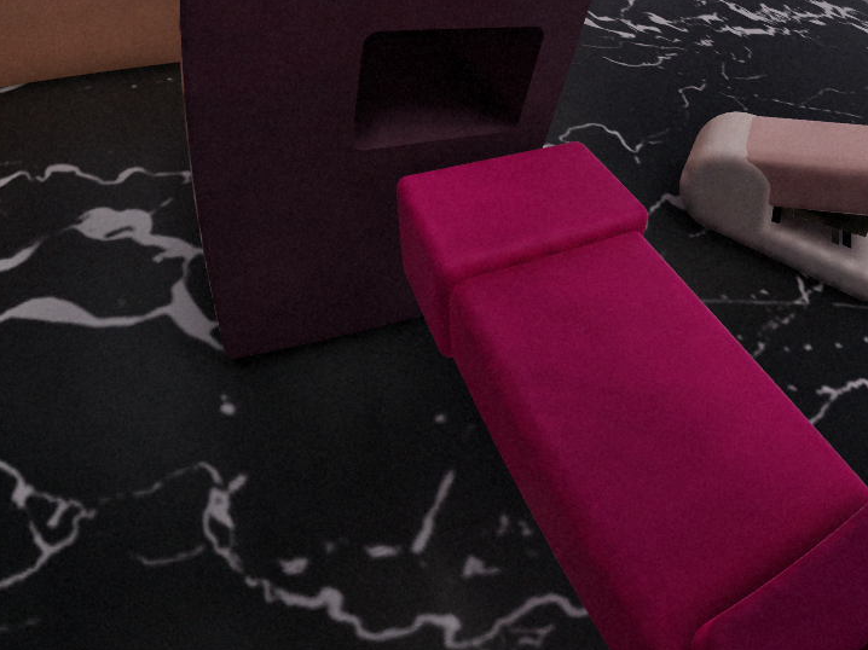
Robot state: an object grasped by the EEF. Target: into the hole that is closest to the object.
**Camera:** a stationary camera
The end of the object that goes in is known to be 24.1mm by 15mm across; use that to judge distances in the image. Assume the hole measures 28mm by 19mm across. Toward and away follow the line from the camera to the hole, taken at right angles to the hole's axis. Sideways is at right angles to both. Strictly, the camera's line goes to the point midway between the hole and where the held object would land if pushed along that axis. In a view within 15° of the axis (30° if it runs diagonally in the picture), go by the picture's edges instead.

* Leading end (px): (490, 203)
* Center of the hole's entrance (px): (450, 87)
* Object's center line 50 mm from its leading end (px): (742, 569)
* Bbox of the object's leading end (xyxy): [392, 134, 581, 268]
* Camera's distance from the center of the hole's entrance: 8.4 cm
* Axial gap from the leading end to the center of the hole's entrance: 19 mm
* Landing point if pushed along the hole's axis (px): (429, 116)
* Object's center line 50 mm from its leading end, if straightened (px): (756, 554)
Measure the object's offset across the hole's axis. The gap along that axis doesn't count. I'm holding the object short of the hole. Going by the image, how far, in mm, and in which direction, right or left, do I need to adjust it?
5 mm, right
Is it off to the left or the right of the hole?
left
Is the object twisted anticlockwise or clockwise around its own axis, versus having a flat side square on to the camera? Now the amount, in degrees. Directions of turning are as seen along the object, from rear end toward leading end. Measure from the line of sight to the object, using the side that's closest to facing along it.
Clockwise, 27 degrees
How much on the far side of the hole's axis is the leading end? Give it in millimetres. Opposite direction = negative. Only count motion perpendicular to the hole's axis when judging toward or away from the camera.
2
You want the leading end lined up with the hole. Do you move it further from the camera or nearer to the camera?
Nearer
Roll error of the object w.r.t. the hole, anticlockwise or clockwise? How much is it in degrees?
Anticlockwise, 9 degrees
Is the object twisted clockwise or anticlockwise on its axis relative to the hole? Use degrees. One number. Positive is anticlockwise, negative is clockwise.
9
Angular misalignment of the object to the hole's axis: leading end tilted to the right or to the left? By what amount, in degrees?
Right, 1 degree
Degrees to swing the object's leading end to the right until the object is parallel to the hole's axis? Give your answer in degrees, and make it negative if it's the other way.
-1
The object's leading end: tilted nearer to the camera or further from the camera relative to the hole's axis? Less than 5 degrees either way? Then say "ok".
Further
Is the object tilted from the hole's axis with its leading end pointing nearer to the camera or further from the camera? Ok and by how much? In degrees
Further, 9 degrees
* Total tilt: 9 degrees
